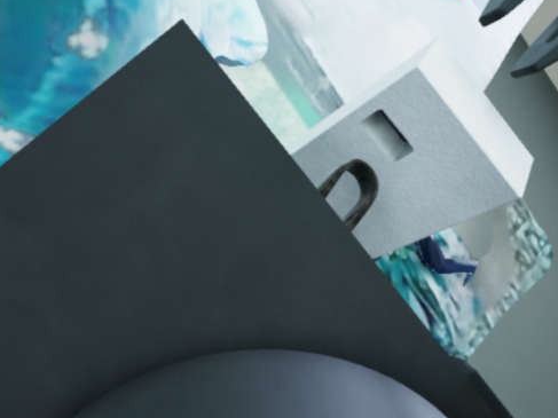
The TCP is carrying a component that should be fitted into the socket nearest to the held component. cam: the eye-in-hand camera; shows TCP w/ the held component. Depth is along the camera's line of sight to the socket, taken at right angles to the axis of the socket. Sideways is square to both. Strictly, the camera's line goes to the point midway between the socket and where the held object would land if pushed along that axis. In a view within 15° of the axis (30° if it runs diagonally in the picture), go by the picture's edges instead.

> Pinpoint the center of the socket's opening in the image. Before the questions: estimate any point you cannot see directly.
[386, 136]

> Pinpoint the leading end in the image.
[364, 171]

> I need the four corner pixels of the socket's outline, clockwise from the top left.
[359, 122], [380, 107], [415, 150], [392, 163]

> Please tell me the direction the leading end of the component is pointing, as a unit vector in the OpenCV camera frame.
[0.54, -0.57, 0.62]

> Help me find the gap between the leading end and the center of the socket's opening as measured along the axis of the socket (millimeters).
24

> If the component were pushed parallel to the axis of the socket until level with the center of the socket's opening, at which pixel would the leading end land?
[387, 138]

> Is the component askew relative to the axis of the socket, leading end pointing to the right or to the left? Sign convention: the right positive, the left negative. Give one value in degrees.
5

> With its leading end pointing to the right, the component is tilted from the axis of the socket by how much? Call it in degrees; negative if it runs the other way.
5

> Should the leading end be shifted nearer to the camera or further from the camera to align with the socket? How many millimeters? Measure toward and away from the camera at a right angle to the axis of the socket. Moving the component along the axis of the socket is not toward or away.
1 mm nearer

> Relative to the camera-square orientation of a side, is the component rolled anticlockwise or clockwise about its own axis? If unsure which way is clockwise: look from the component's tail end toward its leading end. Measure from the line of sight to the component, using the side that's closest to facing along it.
Clockwise

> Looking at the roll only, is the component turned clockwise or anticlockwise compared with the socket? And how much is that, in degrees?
2° clockwise

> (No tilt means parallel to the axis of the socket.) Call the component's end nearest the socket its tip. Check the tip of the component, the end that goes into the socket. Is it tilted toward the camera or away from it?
Toward the camera

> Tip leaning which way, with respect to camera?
Toward the camera.

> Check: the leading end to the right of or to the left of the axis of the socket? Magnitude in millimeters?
1 mm right
